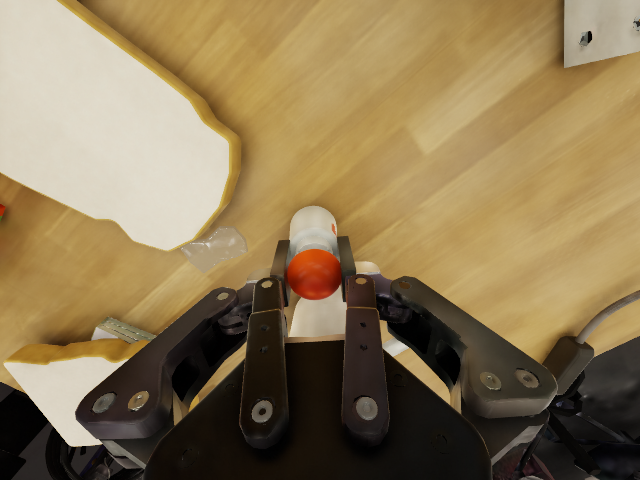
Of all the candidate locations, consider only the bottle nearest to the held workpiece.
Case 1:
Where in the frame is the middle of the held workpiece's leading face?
x=314, y=271
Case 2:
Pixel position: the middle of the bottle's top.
x=314, y=260
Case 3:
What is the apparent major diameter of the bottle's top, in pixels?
39 px
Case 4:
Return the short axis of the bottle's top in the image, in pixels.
33 px
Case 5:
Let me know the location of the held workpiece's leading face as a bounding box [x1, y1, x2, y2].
[287, 248, 341, 293]
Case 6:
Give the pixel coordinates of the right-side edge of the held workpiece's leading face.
x=341, y=271
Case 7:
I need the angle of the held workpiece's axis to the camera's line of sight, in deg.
35°
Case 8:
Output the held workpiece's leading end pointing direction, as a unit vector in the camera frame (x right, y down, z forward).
[-0.02, -0.46, 0.89]
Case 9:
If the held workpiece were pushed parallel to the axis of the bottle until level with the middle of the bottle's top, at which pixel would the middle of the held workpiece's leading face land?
x=314, y=265
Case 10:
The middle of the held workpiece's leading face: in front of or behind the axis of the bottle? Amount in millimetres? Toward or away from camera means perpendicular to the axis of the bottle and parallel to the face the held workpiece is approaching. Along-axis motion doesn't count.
Behind, 3.3 mm
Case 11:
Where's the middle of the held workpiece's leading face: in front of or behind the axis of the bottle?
Behind
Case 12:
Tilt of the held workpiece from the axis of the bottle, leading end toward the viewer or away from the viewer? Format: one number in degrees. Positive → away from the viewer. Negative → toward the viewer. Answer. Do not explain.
-3
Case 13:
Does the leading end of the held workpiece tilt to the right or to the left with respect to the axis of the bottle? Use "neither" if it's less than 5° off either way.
neither
